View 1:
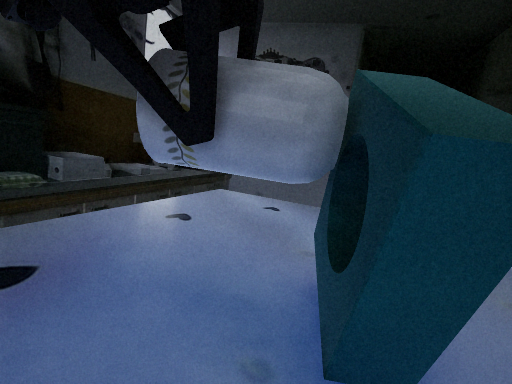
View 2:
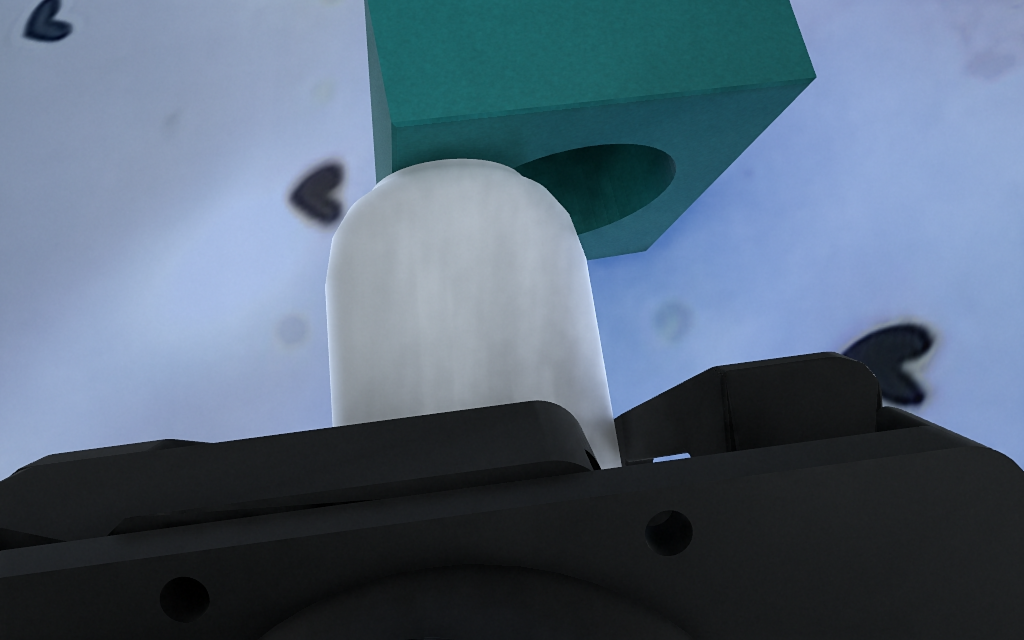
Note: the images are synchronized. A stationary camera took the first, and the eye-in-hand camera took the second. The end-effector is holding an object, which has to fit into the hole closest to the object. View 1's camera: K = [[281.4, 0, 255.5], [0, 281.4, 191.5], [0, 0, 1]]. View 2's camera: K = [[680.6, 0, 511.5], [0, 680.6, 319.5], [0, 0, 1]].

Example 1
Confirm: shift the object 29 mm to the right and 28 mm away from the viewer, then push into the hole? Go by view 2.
Not yet. Tilt the object's tail end 5 degrees to the right, pivoting on its leading end. Then make that move, and guide it straight in.
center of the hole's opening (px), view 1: (343, 202)
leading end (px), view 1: (339, 134)
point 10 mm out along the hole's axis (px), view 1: (321, 199)
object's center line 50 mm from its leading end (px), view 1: (248, 120)
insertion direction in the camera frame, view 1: [0.99, 0.14, -0.06]
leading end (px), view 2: (448, 195)
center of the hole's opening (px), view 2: (564, 201)
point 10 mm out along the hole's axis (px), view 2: (573, 234)
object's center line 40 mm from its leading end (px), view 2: (466, 355)
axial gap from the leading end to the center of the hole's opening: 3 mm
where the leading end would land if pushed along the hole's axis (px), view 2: (446, 185)
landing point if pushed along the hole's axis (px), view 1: (344, 134)
